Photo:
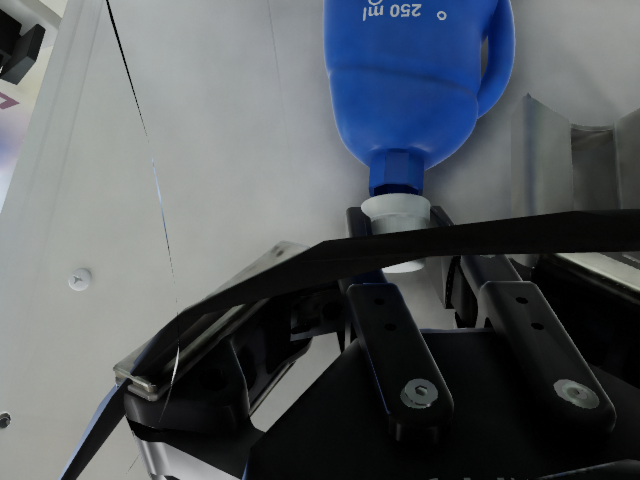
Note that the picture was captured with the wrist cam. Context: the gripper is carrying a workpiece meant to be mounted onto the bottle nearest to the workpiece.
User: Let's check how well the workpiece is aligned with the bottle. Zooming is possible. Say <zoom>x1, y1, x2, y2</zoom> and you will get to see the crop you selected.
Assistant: <zoom>310, 160, 450, 300</zoom>
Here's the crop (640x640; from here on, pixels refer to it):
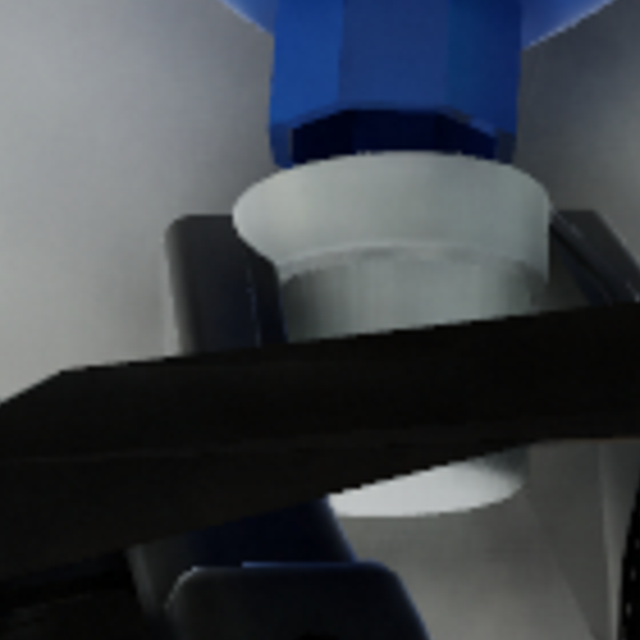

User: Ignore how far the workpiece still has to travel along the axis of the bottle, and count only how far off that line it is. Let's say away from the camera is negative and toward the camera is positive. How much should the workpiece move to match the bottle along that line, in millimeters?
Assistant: +6.5 mm

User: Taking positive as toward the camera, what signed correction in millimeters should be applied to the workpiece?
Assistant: +6.5 mm

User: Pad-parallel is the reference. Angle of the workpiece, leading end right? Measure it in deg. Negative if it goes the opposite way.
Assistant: 1

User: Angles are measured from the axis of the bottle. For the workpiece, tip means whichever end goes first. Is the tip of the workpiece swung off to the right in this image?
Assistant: No.
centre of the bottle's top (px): (390, 149)
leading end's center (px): (389, 205)
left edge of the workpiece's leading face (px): (230, 213)
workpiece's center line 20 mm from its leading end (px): (402, 448)
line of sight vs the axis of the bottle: 68°
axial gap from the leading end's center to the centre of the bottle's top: 2.2 mm
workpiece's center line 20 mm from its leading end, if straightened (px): (374, 447)
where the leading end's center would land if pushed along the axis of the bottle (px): (390, 180)
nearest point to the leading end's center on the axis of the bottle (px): (388, 176)
